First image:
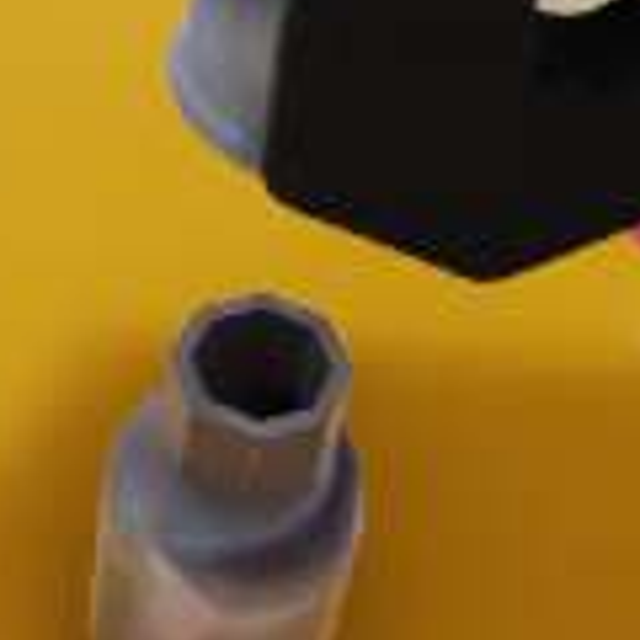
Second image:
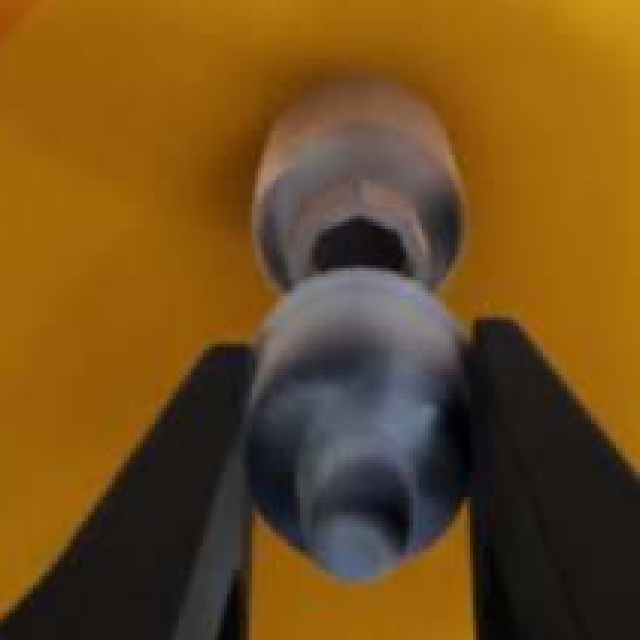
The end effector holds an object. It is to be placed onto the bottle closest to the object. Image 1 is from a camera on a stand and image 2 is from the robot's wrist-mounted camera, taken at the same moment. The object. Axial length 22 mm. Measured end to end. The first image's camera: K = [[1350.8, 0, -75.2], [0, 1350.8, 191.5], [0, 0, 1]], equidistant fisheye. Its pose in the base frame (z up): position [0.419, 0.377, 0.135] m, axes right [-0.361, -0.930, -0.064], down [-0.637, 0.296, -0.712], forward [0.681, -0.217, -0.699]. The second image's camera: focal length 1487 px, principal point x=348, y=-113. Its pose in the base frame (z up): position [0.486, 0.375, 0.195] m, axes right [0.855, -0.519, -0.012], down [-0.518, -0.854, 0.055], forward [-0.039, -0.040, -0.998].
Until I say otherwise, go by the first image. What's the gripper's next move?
Tilt the object's tail end 5° left, pivoting on its leading end. Then slide it straight on.
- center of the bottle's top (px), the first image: x=261, y=362
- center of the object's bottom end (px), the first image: x=315, y=92
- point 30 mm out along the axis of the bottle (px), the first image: x=323, y=5
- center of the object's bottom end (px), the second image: x=363, y=375
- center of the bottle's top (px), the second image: x=359, y=270
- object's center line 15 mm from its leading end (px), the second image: x=360, y=482
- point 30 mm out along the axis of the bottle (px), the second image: x=357, y=404
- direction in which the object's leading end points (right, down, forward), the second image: [0.02, -0.13, 0.99]
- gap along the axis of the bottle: 23.7 mm
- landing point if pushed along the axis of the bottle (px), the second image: x=363, y=274
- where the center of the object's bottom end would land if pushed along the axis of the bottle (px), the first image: x=266, y=357
